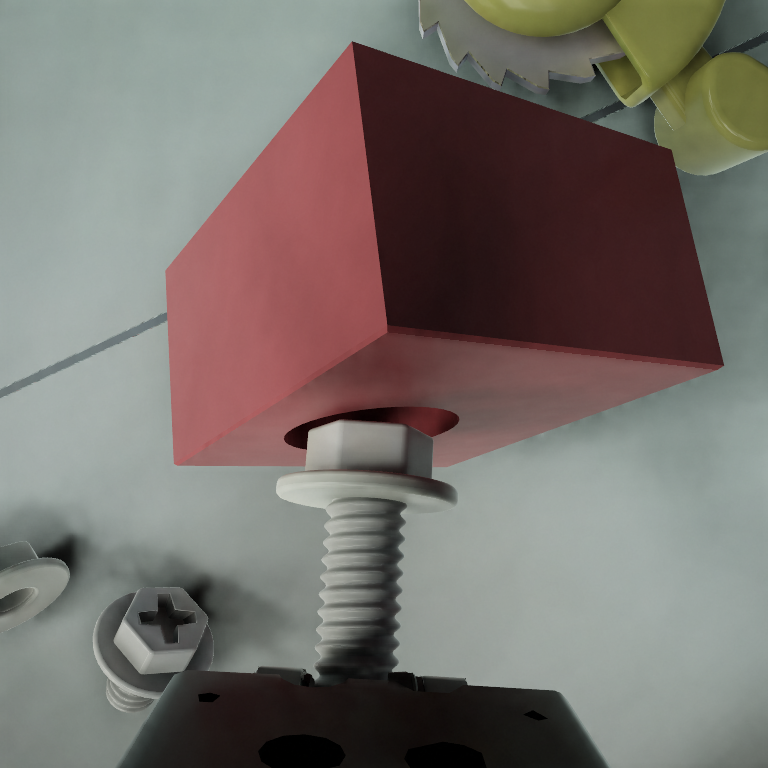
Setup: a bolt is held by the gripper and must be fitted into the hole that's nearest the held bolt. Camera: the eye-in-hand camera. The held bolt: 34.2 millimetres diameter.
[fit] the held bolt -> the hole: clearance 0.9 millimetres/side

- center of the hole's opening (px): (372,430)
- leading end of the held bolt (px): (371,431)
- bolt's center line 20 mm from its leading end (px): (364,536)
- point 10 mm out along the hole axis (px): (377,479)
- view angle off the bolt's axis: 77°
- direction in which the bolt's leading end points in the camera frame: [0.06, -0.96, 0.27]
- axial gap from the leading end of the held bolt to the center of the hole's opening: 2 mm
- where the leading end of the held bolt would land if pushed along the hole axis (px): (370,420)
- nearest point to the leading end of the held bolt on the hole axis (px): (373,441)

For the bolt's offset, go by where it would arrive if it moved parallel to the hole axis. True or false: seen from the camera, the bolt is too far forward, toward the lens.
True

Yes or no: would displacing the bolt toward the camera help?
No

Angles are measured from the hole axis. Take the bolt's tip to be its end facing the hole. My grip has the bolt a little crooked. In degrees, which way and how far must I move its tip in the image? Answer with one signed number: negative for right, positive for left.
10°

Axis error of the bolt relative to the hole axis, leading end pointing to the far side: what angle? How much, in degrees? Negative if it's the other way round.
0

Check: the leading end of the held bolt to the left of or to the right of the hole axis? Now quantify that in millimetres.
0 mm

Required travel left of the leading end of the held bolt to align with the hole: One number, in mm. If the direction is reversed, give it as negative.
0
